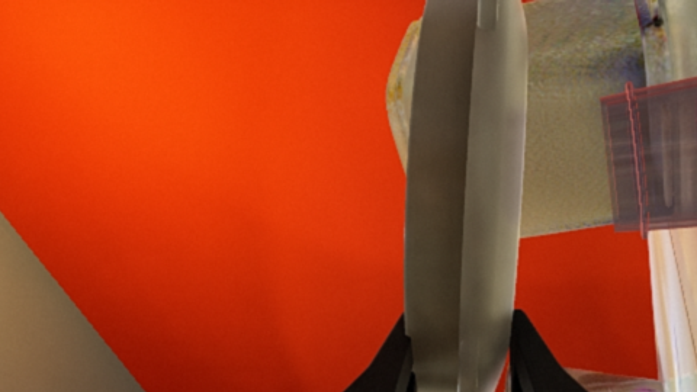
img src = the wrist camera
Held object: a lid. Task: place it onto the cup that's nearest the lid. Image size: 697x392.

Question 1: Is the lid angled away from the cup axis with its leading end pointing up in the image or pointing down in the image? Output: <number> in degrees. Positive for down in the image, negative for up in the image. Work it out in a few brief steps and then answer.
Leading end at [515, 197]
20 mm back along its center line: [450, 194]
If it were straight, that would be at [452, 205]
The difference has a component of 11.4 px up in the image
At about 3.17 px/mm, that's 11.4 / 3.17 = 3.6 mm
Its tail end leans asin(3.6 / 20) = 10° that way, so its leading end points down in the image
Answer: 10

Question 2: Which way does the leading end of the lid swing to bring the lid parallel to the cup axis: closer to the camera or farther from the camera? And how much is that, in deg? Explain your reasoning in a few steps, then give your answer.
Leading end at [515, 197]
20 mm back along its center line: [450, 194]
If it were straight, that would be at [452, 205]
The difference has a component of 2.5 px closer to the camera
At about 0.74 px/mm, that's 2.5 / 0.74 = 3.4 mm
Its tail end leans asin(3.4 / 20) = 10° that way, so its leading end points farther from the camera
Answer: closer, 10 degrees
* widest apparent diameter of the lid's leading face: 365 px
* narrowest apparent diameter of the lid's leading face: 13 px
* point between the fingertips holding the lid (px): [463, 326]
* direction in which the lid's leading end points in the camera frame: [0.99, 0.06, -0.12]
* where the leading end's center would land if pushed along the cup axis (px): [609, 184]
